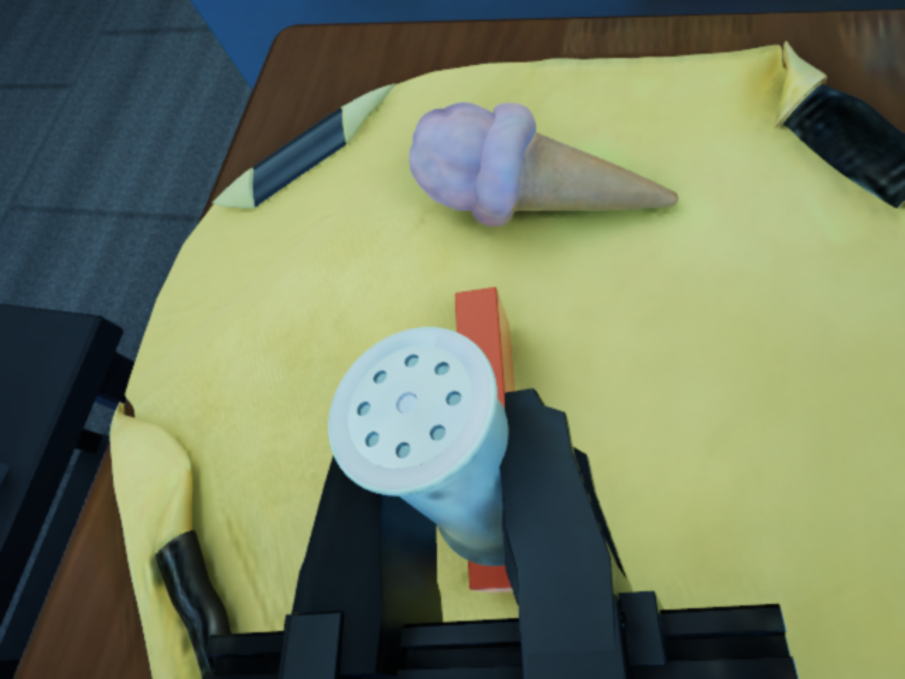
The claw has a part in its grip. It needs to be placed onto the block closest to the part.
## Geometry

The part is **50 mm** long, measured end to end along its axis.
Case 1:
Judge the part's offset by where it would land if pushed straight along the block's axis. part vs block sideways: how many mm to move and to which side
8.3 mm, left
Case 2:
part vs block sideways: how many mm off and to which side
8.3 mm, right
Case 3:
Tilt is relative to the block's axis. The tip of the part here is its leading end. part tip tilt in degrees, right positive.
7.4
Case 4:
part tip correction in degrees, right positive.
-7.4
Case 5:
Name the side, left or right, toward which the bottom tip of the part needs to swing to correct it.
left
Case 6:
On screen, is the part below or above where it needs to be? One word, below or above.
below
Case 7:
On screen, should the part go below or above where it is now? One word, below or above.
above
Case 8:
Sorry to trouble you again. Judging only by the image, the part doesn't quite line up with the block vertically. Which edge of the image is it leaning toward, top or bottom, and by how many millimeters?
Bottom, 25.5 mm
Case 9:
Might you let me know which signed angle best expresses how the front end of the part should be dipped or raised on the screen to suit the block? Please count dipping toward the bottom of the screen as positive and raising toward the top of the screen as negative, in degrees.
-8.6°
